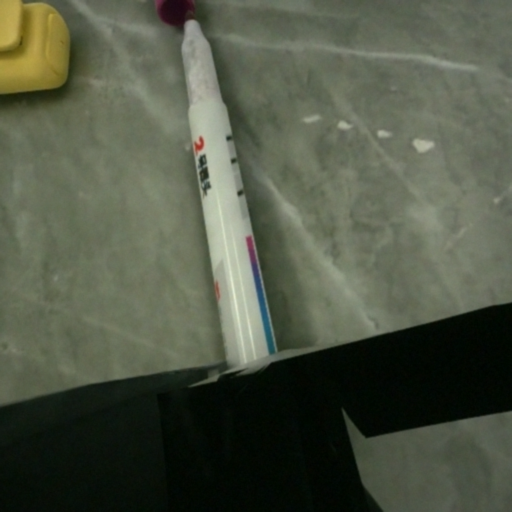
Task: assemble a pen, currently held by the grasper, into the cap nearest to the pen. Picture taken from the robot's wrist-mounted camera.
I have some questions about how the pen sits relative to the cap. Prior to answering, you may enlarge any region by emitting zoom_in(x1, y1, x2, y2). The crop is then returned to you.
zoom_in(130, 0, 280, 150)
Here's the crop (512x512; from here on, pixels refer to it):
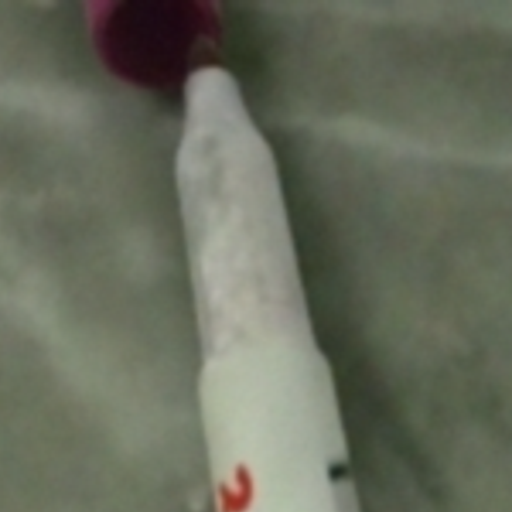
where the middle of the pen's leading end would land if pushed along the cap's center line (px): (200, 32)
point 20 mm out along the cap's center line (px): (199, 250)
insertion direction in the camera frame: [-0.20, -0.96, 0.17]
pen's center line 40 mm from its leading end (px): (274, 434)
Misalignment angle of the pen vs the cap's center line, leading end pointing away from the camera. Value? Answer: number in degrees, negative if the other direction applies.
8
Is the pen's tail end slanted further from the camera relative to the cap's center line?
no
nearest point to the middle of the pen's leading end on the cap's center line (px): (160, 49)
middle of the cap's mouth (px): (158, 40)
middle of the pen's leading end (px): (202, 41)
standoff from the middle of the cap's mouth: 0.9 mm
